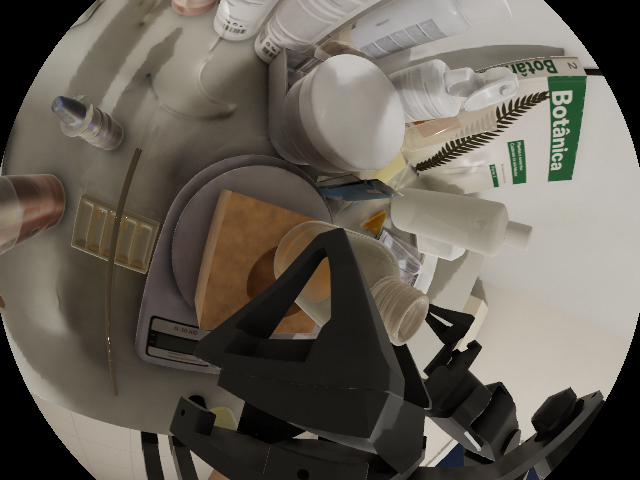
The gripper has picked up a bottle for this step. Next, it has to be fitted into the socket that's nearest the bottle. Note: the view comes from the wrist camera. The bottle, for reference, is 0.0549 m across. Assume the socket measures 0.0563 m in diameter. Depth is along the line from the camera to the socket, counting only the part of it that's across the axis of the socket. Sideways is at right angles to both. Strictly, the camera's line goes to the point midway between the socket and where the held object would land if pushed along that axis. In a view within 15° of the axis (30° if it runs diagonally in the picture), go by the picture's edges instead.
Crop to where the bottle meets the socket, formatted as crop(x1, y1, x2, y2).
crop(150, 130, 430, 410)
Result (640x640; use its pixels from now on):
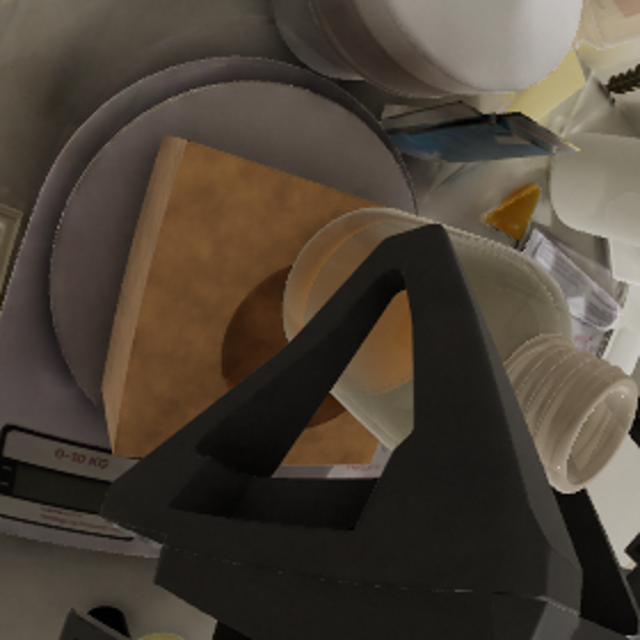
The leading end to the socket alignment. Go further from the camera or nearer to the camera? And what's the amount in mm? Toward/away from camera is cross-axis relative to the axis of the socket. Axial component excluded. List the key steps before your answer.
Leading end at (363, 295), socket at (311, 350)
Gap along the axis ≈ 2.6 mm
Pushed straight in, it lands at (358, 292)
Its miss has a component of 2.2 px further from the camera
Scale that way ≈ 2.7 px/mm
Offset = 2.2 / 2.7 = 0.8 mm
So: nearer, 0.8 mm
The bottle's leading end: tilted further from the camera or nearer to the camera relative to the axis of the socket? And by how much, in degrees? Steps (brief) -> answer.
If it were straight, the bottle would be seen about 36° from end-on
It's seen about 37° from end-on
Its back end leans 37 - 36 = 1° further from the camera, so its leading end points nearer to the camera
So: nearer, 1°
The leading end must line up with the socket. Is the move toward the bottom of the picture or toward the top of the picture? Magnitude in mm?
down, 22.8 mm
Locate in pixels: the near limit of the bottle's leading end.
(303, 243)
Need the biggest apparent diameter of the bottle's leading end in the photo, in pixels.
176 px
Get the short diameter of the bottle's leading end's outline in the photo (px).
141 px
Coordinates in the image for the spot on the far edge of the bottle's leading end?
(412, 336)
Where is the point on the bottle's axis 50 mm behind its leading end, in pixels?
(475, 363)
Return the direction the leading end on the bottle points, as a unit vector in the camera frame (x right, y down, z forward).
[-0.55, -0.25, 0.80]
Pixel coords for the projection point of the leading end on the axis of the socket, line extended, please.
(314, 353)
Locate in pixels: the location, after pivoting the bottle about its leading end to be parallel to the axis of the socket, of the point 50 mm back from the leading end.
(473, 362)
